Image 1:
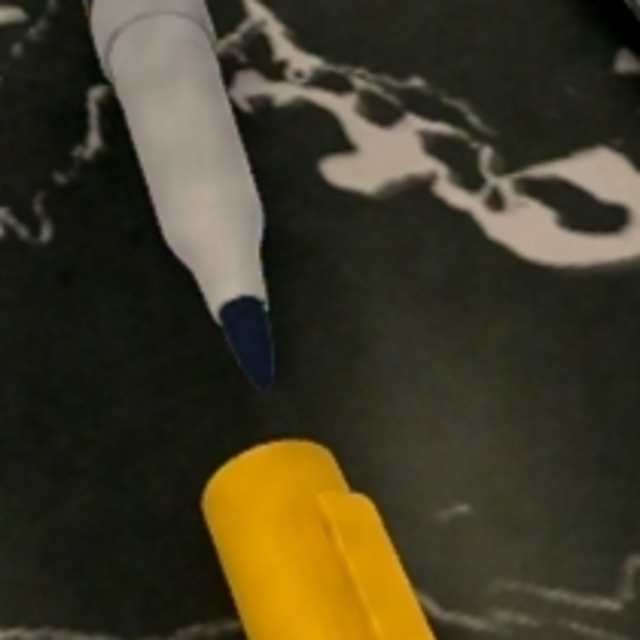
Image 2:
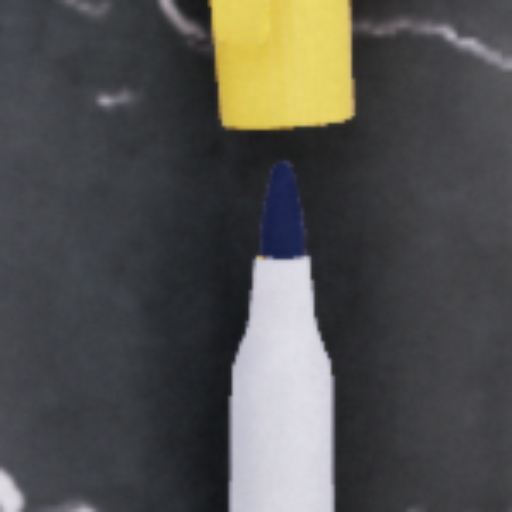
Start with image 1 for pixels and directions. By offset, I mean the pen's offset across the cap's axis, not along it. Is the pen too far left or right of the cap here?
right

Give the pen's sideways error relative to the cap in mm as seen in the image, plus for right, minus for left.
+3 mm

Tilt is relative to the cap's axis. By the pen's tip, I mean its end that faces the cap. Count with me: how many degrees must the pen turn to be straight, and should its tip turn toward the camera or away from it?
2 degrees, toward the camera.

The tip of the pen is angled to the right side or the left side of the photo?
It is angled to the left side.

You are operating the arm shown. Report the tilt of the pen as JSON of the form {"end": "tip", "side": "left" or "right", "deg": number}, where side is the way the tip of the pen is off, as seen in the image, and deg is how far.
{"end": "tip", "side": "left", "deg": 4}

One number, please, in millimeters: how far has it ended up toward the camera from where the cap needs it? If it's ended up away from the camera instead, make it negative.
+9 mm

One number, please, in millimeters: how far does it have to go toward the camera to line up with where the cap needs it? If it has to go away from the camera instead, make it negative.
-9 mm

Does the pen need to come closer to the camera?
No.
